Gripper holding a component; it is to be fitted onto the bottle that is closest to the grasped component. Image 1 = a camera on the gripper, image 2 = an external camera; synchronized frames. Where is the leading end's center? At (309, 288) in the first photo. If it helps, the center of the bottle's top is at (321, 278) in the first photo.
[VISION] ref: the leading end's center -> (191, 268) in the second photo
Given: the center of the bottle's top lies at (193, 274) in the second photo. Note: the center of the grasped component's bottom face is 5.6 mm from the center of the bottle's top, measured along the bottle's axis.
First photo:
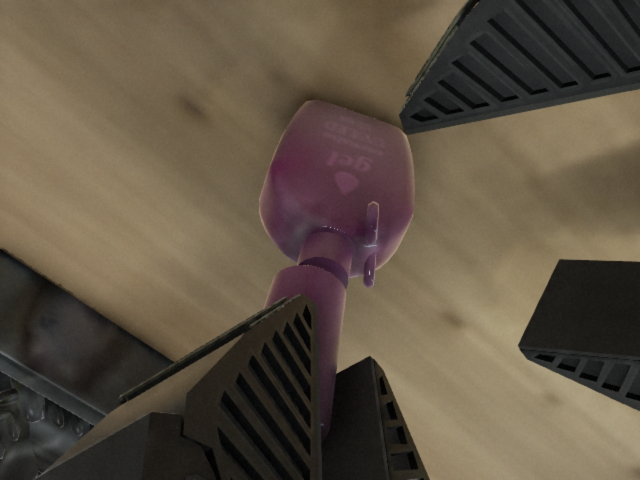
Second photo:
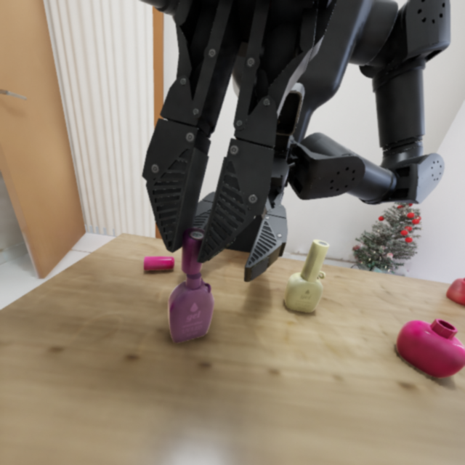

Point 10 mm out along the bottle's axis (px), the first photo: (314, 310)
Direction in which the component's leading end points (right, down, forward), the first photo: [0.16, -0.71, 0.68]
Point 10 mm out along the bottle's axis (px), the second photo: (194, 263)
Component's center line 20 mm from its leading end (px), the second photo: (194, 247)
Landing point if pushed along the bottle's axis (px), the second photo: (190, 274)
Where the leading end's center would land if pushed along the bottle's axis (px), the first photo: (313, 270)

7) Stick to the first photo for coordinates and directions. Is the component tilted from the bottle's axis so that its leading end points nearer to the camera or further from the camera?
Nearer

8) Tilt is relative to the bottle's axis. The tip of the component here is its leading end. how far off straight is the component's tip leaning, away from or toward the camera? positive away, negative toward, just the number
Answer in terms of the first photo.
-9°

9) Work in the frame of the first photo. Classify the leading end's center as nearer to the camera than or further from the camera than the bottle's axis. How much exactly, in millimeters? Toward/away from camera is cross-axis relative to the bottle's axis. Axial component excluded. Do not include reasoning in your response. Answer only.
1.6 mm nearer

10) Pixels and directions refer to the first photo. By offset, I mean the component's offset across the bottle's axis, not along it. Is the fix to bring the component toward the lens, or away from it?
Away from the lens, 1.6 mm.

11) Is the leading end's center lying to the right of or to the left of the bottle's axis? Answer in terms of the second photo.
Left

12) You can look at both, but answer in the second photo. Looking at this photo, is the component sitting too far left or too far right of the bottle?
It's sitting too far left.
